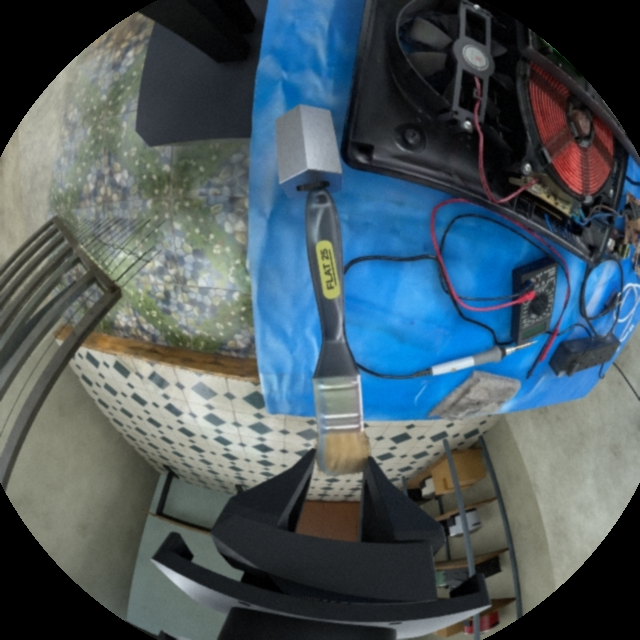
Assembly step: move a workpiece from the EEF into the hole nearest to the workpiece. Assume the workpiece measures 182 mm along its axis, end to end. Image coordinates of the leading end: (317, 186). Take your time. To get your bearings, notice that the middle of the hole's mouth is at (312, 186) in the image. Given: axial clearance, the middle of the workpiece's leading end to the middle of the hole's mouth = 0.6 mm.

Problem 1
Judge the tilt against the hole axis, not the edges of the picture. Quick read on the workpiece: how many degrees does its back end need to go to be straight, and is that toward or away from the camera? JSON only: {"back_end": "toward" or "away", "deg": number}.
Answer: {"back_end": "away", "deg": 5}
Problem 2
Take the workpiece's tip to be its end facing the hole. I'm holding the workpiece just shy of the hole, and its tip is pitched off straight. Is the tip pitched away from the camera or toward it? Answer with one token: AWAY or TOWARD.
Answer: AWAY
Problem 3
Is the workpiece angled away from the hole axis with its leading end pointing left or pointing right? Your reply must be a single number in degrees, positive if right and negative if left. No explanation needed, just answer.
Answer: 0
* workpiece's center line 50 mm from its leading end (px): (325, 260)
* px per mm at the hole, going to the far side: 0.7
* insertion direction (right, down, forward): [-0.11, -0.99, -0.05]
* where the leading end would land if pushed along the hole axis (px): (317, 185)
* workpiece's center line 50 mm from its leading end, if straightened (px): (326, 262)
